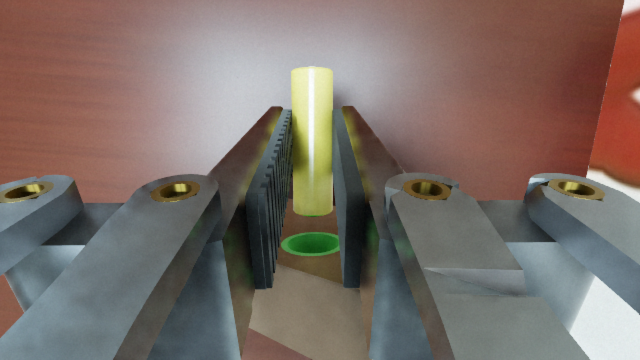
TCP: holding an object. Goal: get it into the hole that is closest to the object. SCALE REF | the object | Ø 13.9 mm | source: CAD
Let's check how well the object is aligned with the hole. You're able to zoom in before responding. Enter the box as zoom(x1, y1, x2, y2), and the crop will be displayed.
zoom(180, 80, 390, 290)
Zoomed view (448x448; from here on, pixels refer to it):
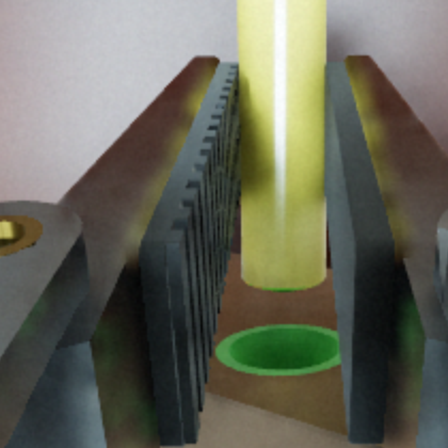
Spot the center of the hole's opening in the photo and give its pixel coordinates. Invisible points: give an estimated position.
(284, 347)
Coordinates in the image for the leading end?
(284, 288)
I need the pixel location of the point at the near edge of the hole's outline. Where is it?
(285, 370)
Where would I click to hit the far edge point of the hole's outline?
(284, 328)
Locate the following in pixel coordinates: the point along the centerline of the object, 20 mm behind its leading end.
(283, 169)
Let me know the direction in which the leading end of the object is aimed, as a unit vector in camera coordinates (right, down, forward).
[0.00, 0.98, 0.17]
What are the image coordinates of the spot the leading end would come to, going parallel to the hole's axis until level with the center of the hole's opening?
(285, 327)
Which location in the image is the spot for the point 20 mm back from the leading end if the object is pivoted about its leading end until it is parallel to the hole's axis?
(280, 169)
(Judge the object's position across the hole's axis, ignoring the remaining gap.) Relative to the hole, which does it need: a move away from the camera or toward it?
toward
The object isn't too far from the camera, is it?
Yes, it is.
